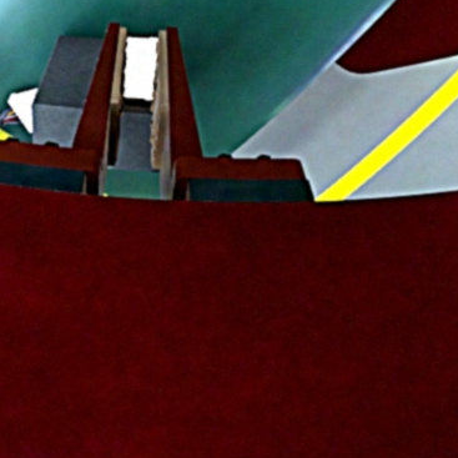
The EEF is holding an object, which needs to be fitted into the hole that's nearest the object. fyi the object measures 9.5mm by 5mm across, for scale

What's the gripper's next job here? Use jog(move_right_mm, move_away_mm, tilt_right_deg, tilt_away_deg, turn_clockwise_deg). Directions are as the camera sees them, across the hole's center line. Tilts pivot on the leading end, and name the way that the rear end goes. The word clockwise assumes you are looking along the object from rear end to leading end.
jog(2.1, -2.1, 0, 4, 1)
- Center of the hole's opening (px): [143, 100]
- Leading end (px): [137, 94]
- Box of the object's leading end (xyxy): [122, 89, 152, 100]
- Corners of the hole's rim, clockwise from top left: [125, 92], [162, 95], [162, 108], [124, 105]
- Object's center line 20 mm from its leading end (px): [142, 42]

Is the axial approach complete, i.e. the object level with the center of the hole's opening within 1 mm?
Yes
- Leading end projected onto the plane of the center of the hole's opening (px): [137, 96]
